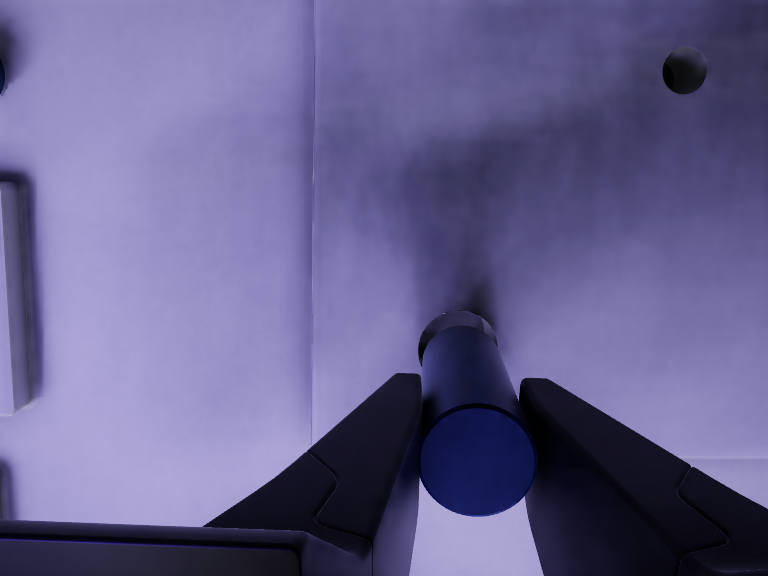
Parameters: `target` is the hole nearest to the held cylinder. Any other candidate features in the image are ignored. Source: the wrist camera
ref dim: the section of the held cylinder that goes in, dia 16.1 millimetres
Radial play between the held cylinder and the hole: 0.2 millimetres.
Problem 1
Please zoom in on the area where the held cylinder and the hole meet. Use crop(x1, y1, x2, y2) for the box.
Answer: crop(370, 260, 580, 470)
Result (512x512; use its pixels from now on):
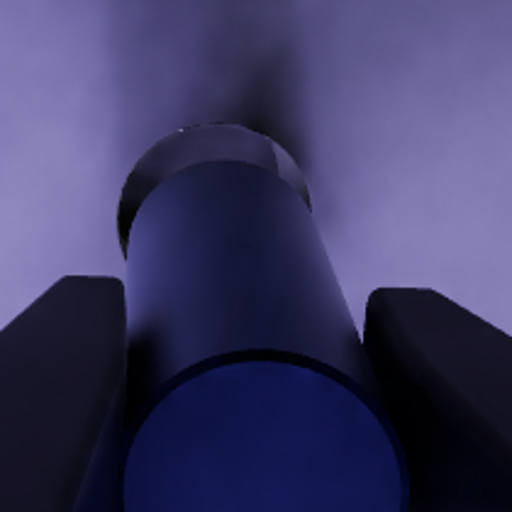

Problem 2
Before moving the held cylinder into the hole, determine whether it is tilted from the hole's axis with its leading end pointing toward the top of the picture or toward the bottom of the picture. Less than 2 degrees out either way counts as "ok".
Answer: ok

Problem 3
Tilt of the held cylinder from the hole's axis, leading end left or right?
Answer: Right

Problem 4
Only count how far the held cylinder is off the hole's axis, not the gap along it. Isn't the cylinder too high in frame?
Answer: No

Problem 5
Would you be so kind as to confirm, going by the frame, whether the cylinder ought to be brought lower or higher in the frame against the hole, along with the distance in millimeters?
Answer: Higher, 2 mm

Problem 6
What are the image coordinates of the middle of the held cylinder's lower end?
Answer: (223, 251)

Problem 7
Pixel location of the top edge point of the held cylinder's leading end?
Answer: (225, 158)

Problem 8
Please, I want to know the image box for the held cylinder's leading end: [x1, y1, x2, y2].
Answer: [127, 158, 319, 343]

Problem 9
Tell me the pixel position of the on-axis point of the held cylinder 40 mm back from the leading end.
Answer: (252, 429)

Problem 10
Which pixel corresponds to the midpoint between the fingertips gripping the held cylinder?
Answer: (217, 358)

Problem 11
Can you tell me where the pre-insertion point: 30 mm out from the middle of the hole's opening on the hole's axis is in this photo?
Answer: (283, 325)

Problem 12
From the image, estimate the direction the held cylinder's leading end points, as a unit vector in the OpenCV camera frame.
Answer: [0.07, -0.16, 0.99]

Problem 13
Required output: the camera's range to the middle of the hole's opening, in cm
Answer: 14.4 cm

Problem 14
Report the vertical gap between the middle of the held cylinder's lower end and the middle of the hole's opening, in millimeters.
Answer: 5 mm

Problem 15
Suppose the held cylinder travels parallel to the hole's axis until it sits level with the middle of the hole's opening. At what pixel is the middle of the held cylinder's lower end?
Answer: (214, 237)

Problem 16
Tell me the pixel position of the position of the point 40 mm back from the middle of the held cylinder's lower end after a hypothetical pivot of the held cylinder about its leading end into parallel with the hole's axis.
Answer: (332, 426)
